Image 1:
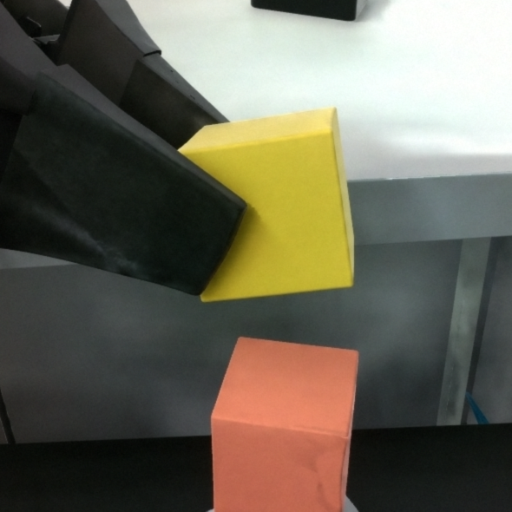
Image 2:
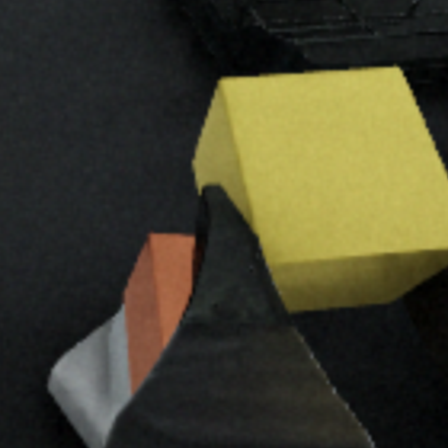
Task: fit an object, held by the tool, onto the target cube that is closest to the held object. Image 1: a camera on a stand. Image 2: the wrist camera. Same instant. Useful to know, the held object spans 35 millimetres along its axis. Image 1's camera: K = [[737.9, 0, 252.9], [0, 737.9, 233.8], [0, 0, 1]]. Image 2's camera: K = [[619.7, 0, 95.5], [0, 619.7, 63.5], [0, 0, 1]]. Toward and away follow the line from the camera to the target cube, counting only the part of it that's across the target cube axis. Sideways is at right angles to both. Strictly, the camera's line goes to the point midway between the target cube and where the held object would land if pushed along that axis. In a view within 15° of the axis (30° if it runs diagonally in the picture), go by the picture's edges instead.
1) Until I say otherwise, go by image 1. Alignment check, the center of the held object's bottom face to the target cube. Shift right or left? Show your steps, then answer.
Leading end at (283, 269), target cube at (289, 380)
Gap along the axis ≈ 35.7 mm
Pushed straight on, it lands at (280, 384)
Its miss has a component of 8.9 px left
Scale that way ≈ 3.77 px/mm
Offset = 8.9 / 3.77 = 2.4 mm
=> right
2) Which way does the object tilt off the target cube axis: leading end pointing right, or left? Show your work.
Leading end at (283, 269)
30 mm back along its center line: (264, 147)
If it were straight, that would be at (286, 153)
The difference has a component of 23.4 px left
At about 4.42 px/mm, that's 23.4 / 4.42 = 5.3 mm
Its top leans asin(5.3 / 30) = 10° that way, so its leading end points right
=> right
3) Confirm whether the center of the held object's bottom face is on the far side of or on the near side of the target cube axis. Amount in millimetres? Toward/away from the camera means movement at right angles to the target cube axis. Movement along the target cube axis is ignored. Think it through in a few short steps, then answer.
Image 1: leading end at (283, 269), target cube at (289, 380)
Image 2: leading end at (284, 228), target cube at (222, 296)
Let g be the gap along the axis, d the offset away from image 1's camera, and s the offset to the right in image 1
s ≈ -2.4 mm
In image 1 it looks 26.3 mm out along the axis: 0.77 g + 0.64 d = 26.3
In image 2 it looks 19.5 mm out along the axis: 0.55 g - 0.61 d + 0.57 s = 19.5
Solving: g = 35.8 mm, d = -2.0 mm
=> 2.0 mm to the near side
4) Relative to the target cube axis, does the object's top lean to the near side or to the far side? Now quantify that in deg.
12° to the far side
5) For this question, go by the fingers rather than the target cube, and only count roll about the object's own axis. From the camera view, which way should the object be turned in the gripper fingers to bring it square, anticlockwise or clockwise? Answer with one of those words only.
clockwise
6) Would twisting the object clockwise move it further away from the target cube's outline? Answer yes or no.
No
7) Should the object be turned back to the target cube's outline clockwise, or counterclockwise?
clockwise
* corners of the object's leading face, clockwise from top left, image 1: (226, 254), (354, 239), (354, 288), (201, 304)
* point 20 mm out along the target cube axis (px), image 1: (291, 319)
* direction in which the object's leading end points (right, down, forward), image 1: [0.16, 0.95, 0.28]
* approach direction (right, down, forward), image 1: [-0.01, 0.88, 0.48]
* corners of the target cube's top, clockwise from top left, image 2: (148, 231), (269, 238), (305, 370), (163, 366)
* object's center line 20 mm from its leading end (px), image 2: (311, 189)
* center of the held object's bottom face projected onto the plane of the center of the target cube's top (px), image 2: (231, 304)
